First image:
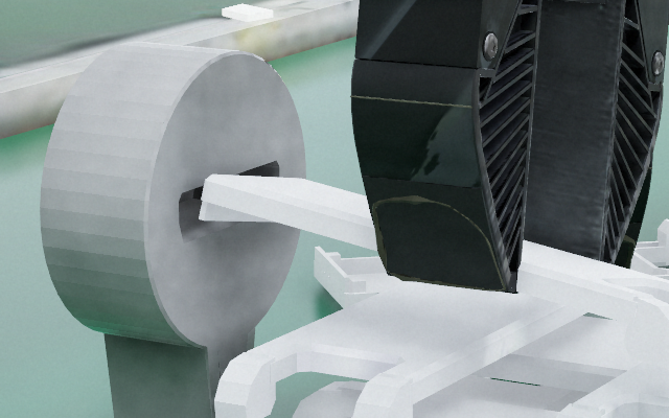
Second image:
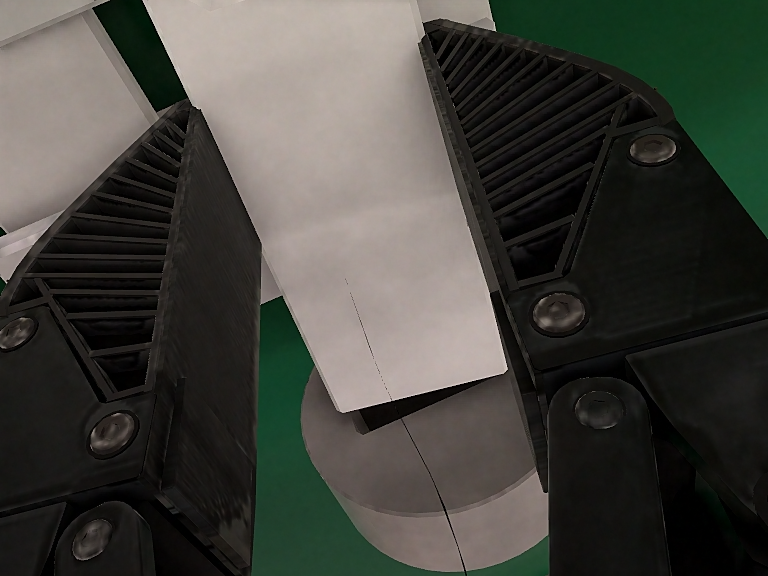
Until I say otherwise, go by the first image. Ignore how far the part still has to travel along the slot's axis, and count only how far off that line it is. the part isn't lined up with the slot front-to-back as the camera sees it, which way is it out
back, away from the camera
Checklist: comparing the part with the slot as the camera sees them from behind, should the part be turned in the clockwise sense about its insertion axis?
No
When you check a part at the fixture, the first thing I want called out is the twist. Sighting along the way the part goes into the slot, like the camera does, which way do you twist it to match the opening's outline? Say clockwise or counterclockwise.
counterclockwise
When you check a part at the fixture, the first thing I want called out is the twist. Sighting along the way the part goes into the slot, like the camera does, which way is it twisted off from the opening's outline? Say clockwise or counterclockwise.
clockwise
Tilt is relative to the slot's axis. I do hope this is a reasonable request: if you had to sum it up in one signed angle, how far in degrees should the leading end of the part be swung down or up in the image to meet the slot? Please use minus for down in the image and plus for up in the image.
-7°
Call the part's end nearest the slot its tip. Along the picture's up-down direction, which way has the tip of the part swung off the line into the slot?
Upward
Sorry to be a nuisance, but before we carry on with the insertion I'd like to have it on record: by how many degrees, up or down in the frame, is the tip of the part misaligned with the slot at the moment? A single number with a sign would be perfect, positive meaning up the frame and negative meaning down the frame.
+7°
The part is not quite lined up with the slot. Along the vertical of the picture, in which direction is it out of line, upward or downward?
Upward
